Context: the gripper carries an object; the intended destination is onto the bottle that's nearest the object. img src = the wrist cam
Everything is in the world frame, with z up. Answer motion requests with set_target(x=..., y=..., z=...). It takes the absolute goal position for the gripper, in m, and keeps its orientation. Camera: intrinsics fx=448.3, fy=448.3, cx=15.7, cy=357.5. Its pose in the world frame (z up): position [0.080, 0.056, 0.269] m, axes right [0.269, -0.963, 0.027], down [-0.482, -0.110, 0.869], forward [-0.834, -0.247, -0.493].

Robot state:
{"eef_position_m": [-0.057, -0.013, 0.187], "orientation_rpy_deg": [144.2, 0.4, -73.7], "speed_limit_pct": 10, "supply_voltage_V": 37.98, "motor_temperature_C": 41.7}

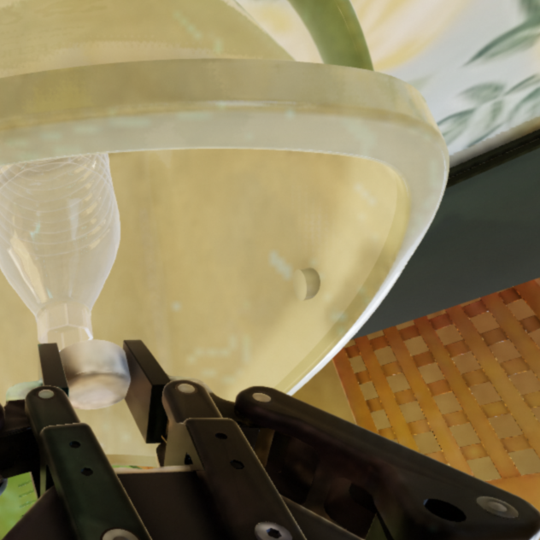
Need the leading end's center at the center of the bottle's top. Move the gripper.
set_target(x=-0.069, y=-0.010, z=0.170)
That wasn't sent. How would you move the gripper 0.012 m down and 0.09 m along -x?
set_target(x=-0.147, y=-0.013, z=0.175)
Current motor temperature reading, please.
41.7 C
